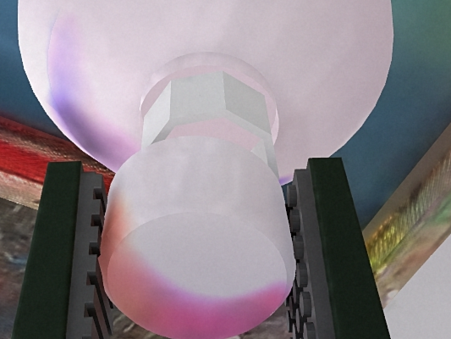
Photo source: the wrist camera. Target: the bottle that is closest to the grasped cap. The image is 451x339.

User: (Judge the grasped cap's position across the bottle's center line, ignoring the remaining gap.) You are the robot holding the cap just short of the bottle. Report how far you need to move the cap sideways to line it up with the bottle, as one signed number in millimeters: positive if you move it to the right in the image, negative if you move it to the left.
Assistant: +2.5 mm
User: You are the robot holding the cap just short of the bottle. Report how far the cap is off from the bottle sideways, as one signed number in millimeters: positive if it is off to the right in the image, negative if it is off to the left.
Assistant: -2.5 mm
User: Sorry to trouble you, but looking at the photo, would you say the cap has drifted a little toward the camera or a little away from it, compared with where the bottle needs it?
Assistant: away
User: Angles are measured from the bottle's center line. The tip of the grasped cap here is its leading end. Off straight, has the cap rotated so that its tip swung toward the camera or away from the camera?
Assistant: Away from the camera
